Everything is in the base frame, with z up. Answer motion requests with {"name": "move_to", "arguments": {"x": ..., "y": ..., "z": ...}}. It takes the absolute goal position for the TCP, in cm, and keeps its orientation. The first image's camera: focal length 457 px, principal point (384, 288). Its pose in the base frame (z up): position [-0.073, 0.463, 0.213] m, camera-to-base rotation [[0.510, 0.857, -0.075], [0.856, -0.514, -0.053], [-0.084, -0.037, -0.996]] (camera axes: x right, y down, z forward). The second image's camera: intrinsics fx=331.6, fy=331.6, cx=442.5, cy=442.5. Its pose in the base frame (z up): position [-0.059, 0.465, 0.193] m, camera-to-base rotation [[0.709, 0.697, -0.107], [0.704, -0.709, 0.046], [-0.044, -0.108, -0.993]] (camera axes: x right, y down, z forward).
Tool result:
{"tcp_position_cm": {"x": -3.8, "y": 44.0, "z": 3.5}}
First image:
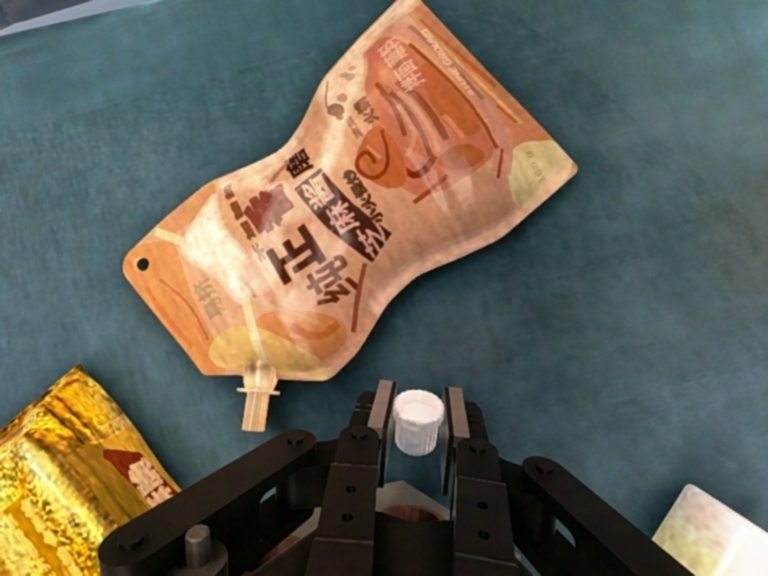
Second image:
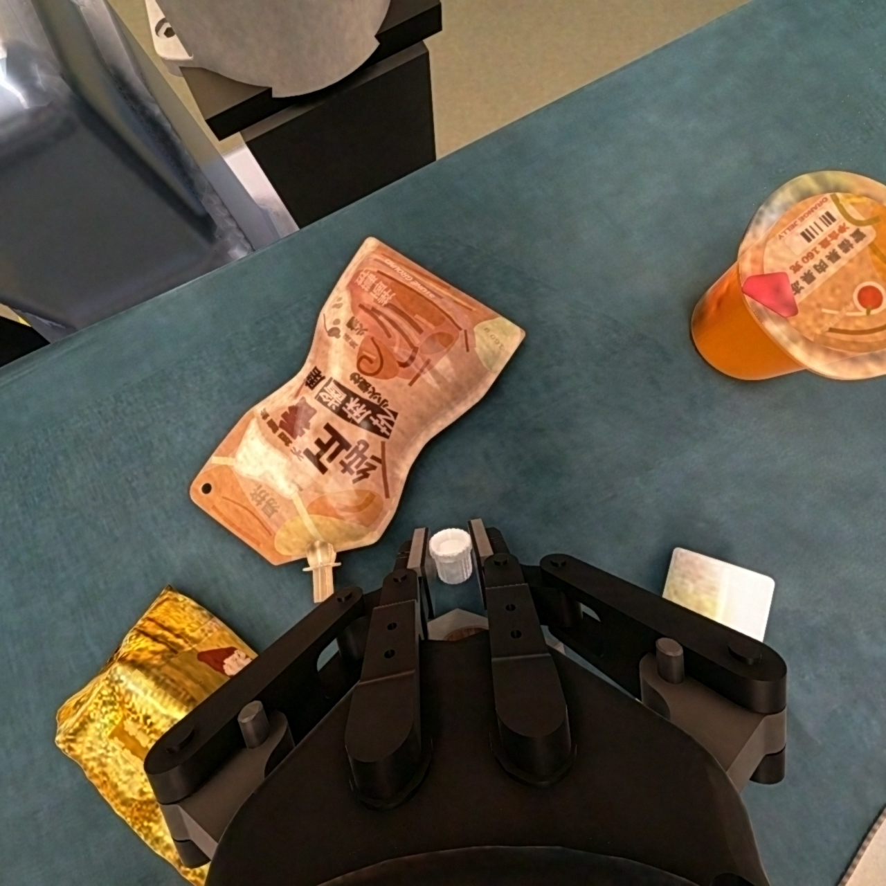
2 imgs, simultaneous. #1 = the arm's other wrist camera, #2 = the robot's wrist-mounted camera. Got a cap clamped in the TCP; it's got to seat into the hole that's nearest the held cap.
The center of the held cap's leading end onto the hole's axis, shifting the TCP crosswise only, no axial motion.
{"name": "move_to", "arguments": {"x": -3.8, "y": 44.0, "z": 3.8}}
